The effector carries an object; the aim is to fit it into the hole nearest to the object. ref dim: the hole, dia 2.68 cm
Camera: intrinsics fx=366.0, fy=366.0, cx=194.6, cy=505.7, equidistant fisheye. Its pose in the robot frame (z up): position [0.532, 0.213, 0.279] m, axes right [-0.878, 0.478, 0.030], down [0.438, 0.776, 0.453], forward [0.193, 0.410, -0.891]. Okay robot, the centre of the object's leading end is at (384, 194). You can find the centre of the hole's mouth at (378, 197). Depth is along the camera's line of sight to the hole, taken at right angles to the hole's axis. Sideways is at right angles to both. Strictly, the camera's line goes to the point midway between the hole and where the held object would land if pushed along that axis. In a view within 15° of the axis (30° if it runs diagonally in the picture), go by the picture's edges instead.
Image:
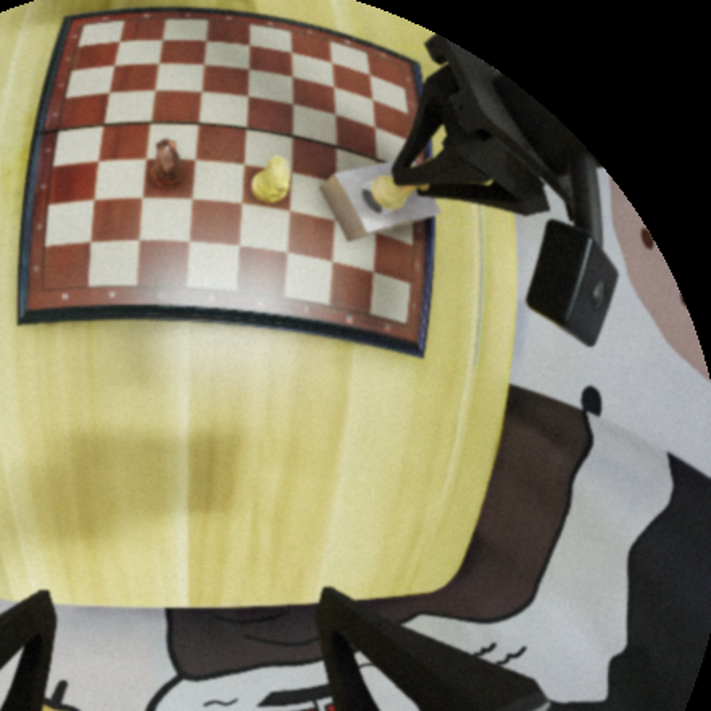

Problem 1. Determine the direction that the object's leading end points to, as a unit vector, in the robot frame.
[0.25, 0.03, -0.97]

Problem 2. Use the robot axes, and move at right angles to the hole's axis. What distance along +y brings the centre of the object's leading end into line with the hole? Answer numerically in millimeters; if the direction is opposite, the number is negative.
-0.4

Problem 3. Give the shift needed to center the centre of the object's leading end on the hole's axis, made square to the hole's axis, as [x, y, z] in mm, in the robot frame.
[0.0, -0.4, 0.0]

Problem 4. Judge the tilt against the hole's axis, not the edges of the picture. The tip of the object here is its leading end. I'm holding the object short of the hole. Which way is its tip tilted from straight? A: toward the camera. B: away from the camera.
A

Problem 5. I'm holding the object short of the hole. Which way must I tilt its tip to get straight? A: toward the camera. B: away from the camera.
B

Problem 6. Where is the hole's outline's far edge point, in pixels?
(390, 190)

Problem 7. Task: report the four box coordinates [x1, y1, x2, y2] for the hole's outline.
[361, 180, 395, 214]

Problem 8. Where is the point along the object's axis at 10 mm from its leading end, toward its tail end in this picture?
(393, 189)

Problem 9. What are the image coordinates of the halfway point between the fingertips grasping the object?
(405, 182)

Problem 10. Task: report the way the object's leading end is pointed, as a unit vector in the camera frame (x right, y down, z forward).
[-0.23, -0.30, 0.92]

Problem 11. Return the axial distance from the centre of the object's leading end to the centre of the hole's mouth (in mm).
7.6

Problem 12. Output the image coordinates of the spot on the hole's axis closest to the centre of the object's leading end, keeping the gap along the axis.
(384, 194)

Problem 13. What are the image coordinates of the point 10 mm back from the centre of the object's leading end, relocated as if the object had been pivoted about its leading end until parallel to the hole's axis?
(391, 190)

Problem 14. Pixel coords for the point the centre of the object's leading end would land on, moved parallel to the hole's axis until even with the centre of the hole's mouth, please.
(379, 197)
